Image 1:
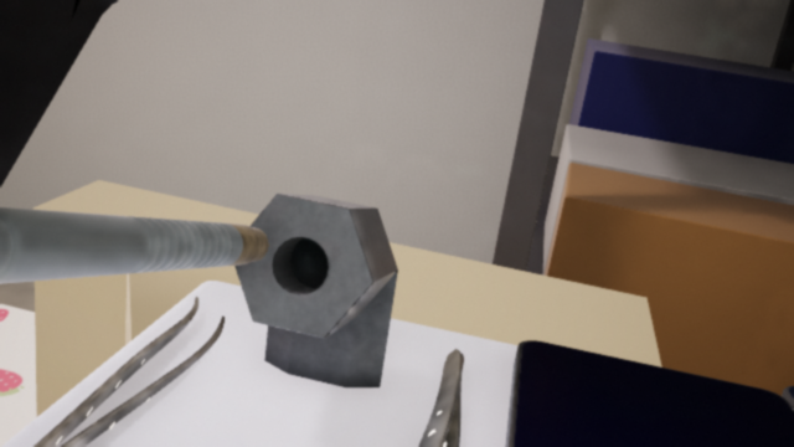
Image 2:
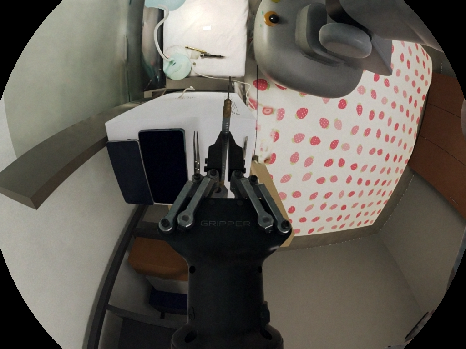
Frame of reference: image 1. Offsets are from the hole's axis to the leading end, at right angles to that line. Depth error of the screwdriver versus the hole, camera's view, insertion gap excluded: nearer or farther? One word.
farther
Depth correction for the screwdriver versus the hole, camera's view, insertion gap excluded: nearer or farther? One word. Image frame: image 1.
nearer
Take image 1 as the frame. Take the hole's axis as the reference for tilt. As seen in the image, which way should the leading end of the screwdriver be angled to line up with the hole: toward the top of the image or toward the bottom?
top
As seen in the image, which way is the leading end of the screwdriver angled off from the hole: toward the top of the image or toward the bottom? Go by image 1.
bottom
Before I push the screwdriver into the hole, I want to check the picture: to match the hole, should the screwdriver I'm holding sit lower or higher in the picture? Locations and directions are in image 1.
lower
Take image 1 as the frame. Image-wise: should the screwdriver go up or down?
Down
